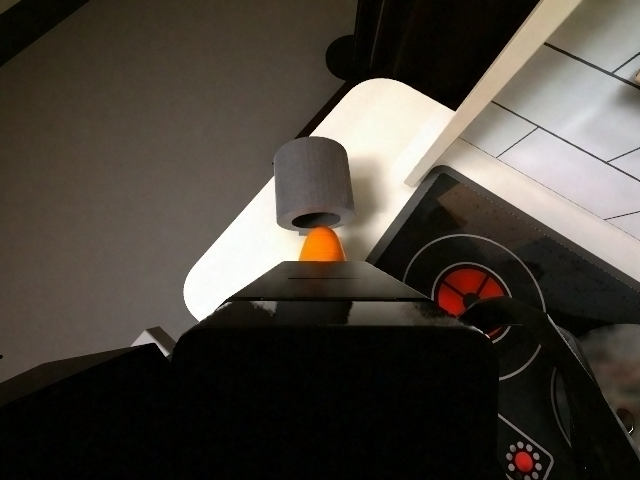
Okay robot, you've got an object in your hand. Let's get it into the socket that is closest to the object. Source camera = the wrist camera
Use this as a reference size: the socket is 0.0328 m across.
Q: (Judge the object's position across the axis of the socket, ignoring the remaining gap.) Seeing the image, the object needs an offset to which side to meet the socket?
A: The left
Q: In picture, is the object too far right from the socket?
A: Yes
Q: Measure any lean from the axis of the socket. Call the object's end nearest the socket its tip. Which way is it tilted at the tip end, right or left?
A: right
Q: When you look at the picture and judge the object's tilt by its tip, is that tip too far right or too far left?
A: The tip is too far right.
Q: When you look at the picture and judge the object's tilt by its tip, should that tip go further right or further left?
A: The tip should go further left.
